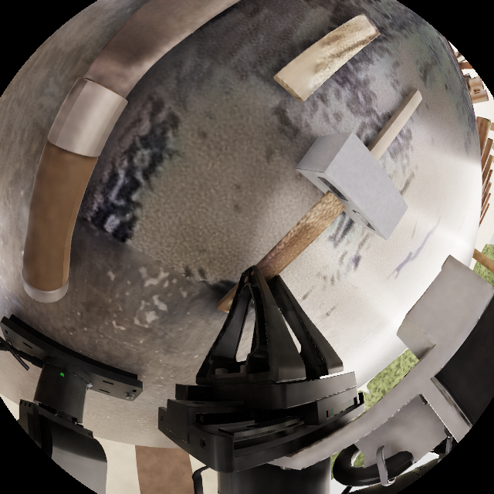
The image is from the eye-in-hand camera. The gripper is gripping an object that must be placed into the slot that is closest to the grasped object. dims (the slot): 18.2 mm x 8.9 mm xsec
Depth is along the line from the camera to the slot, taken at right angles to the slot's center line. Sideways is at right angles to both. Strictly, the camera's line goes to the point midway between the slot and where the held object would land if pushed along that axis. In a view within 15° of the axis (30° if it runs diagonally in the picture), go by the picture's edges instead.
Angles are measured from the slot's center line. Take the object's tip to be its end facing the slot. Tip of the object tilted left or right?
Right
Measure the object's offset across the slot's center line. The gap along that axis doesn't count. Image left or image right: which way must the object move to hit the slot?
Image left
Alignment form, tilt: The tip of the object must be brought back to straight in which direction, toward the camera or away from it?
The tip must be brought back 9° away from the camera.
